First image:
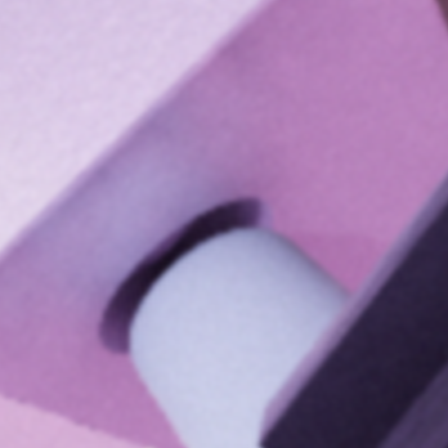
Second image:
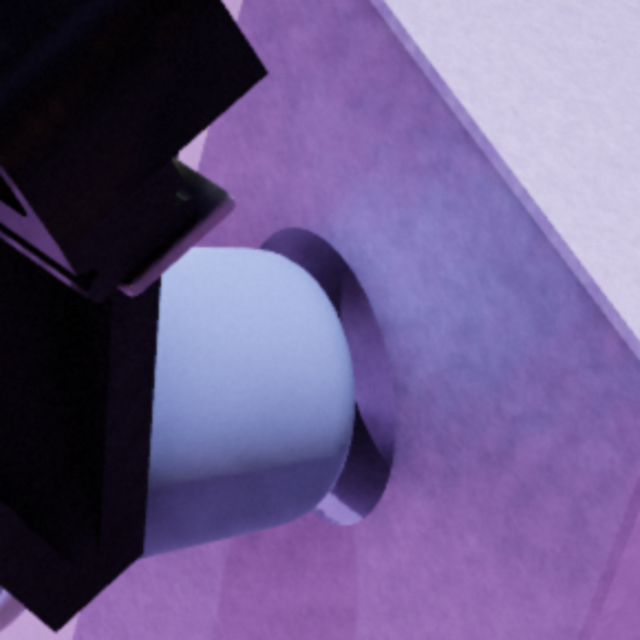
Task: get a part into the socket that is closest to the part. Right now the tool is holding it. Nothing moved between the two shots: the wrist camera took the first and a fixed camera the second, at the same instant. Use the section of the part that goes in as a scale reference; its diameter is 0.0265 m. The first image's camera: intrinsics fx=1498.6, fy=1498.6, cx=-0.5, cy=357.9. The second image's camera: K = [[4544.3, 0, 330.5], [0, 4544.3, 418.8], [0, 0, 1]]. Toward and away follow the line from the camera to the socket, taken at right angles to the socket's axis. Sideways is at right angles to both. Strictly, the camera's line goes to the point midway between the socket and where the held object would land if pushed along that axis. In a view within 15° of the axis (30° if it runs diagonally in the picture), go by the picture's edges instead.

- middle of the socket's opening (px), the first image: [187, 278]
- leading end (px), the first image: [206, 297]
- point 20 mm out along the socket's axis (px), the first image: [286, 393]
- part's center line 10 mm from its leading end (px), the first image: [252, 351]
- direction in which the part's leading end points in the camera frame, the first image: [-0.49, -0.67, 0.56]
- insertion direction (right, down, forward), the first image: [-0.55, -0.72, 0.42]
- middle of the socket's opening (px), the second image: [316, 376]
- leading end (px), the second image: [281, 385]
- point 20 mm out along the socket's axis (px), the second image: [121, 419]
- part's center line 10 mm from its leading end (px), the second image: [190, 395]
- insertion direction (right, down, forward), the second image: [0.86, -0.19, 0.48]
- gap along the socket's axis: 3.8 mm
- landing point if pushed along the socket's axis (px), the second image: [317, 377]
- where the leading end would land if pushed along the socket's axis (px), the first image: [188, 276]
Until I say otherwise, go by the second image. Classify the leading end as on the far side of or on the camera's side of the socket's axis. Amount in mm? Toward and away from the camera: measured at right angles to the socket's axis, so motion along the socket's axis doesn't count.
0.3 mm to the camera's side
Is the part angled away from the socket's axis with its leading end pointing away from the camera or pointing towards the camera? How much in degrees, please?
8° away
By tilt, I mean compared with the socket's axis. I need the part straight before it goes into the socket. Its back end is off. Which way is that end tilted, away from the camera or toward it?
Toward the camera.
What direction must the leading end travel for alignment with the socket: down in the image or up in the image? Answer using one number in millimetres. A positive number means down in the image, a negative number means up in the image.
-0.1
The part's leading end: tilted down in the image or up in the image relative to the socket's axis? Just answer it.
down
